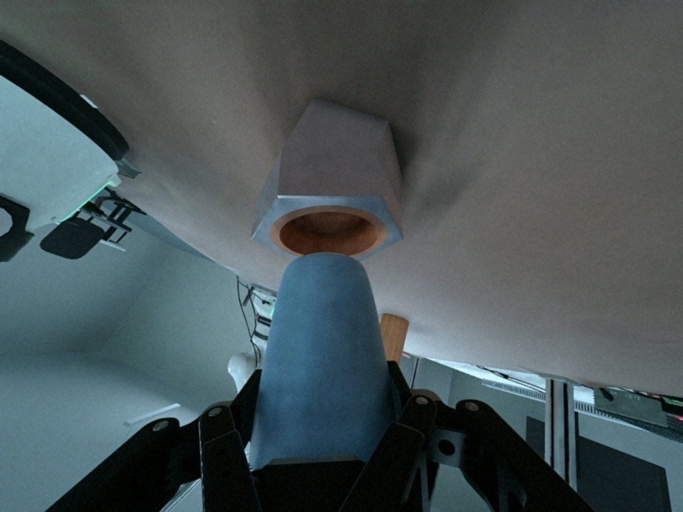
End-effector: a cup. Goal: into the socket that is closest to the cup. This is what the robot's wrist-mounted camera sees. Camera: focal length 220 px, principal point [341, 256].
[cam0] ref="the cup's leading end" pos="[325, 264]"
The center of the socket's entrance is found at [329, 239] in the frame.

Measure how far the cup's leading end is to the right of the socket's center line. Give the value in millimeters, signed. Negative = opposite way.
-2.9

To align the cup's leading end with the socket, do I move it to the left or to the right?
Right

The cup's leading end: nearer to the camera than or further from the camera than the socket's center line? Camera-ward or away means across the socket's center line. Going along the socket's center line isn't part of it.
Further

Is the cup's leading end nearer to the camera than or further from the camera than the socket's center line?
Further
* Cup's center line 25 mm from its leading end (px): [325, 298]
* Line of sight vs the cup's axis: 69.0 degrees
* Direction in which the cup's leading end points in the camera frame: [-0.03, -0.92, 0.39]
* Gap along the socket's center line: 11.5 mm
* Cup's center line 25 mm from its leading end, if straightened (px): [325, 298]
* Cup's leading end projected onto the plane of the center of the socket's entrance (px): [325, 250]
